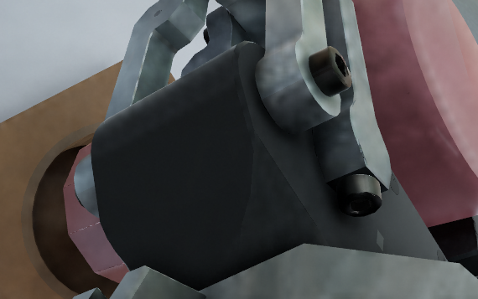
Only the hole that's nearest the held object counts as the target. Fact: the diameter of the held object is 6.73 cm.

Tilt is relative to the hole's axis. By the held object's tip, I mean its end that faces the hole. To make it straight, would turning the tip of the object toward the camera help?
No

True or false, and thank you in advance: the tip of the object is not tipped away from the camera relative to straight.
True

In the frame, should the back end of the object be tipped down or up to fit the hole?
down

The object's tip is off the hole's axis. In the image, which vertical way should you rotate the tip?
Up

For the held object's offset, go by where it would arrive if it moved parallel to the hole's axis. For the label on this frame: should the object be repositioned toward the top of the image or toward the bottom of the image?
Bottom
